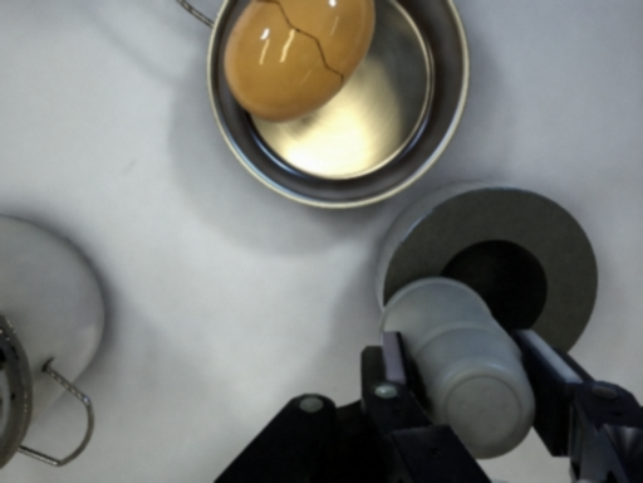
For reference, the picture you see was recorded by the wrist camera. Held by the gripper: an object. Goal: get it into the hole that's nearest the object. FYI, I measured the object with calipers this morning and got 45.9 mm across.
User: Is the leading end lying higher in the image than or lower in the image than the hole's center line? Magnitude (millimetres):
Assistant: 14.1 mm lower
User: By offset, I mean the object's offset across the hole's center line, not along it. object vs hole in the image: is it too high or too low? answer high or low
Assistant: low
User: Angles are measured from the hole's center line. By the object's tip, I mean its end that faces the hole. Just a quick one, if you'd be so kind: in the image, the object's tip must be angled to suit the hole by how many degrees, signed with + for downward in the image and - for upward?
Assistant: -8°
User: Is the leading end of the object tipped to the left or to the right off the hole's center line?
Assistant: right
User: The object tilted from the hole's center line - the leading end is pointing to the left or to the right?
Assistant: right
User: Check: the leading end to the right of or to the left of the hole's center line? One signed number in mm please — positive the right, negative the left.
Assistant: -23.7
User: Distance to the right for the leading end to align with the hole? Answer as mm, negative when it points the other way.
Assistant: 23.7
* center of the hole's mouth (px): (490, 294)
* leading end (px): (434, 331)
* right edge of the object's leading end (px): (491, 332)
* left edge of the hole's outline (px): (434, 294)
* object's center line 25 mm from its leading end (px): (446, 352)
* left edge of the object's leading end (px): (378, 330)
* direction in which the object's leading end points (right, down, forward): [0.06, -0.11, 0.99]
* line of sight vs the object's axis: 19°
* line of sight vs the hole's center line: 28°
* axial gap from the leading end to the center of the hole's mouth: 4.7 mm
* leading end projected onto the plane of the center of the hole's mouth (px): (431, 326)
